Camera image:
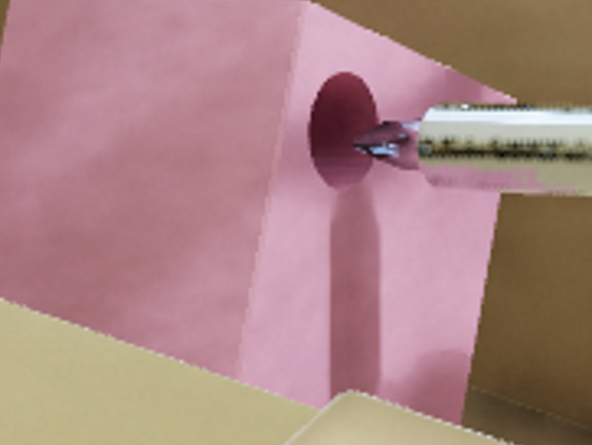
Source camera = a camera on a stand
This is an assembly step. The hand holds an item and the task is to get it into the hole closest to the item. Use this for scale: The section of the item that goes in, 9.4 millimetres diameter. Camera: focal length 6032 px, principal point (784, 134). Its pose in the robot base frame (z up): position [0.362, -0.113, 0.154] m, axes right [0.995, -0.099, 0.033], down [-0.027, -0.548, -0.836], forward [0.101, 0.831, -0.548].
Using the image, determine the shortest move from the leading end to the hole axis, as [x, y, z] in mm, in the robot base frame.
[-0.9, -0.3, 1.9]
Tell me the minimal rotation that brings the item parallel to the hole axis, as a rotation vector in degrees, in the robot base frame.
[0, 1, 0]
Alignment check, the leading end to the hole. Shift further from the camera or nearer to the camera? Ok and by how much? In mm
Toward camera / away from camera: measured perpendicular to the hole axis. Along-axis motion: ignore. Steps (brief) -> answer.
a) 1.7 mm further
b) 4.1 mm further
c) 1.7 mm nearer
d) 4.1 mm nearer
Leading end at (355, 144), hole at (343, 130)
Gap along the axis ≈ 0.3 mm
Pushed straight in, it lands at (352, 144)
Its miss has a component of 9.4 px further from the camera
Scale that way ≈ 5.56 px/mm
Offset = 9.4 / 5.56 = 1.7 mm
Final answer: c
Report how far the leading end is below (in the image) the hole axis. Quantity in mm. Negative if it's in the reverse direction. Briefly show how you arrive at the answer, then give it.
Leading end at (355, 144), hole at (343, 130)
Gap along the axis ≈ 0.3 mm
Pushed straight in, it lands at (352, 144)
Its miss has a component of 13.0 px toward the bottom of the picture
Scale that way ≈ 9.42 px/mm
Offset = 13.0 / 9.42 = 1.4 mm
Final answer: 1.4
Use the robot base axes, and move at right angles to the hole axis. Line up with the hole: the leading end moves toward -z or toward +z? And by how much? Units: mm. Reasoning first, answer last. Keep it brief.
Move toward the bottom of the picture ≈ -1.4 mm, along [-0.06, -0.55, -0.83]
Move further from the camera ≈ -1.7 mm, along [0.61, 0.64, -0.47]
z: -1.4 × -0.83 + -1.7 × -0.47 = 2.0 mm
Final answer: +z, 2.0 mm
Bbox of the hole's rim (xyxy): [308, 71, 378, 190]
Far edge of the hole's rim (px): (378, 132)
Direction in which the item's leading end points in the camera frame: [-0.85, -0.02, 0.53]
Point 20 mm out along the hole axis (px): (499, 136)
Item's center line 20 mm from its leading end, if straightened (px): (510, 150)
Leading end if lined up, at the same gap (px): (346, 131)
